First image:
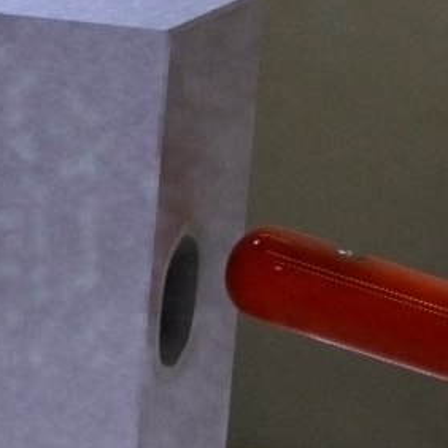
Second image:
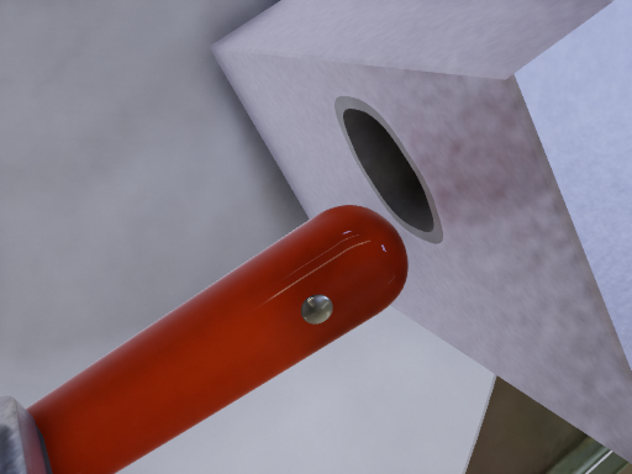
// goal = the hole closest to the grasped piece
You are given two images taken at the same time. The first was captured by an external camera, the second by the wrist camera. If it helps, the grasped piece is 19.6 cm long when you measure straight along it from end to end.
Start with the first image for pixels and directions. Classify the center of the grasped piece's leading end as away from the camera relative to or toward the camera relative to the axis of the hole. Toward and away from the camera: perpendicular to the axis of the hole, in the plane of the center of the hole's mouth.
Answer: Away

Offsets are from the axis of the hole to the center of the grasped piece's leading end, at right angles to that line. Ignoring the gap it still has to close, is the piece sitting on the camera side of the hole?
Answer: No

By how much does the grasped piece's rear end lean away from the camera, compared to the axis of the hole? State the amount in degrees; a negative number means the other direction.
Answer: 4

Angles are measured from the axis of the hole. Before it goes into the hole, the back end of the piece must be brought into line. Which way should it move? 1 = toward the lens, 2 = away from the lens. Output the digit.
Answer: 1

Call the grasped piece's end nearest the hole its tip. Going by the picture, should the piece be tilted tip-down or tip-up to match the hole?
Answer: tip-down

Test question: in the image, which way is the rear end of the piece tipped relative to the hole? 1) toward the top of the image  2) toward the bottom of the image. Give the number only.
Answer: 2
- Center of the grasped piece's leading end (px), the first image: (228, 258)
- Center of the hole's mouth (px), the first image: (179, 301)
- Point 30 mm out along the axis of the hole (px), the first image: (385, 328)
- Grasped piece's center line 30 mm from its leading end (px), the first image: (426, 325)
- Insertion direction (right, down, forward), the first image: [-0.94, -0.11, 0.31]
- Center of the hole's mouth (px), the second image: (387, 171)
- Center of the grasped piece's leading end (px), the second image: (398, 233)
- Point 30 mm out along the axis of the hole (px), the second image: (234, 283)
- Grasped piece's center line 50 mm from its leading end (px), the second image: (122, 405)
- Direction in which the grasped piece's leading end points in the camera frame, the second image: [0.85, -0.53, 0.01]
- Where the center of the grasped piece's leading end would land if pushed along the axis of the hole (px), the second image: (424, 213)
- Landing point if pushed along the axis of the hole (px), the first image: (192, 254)
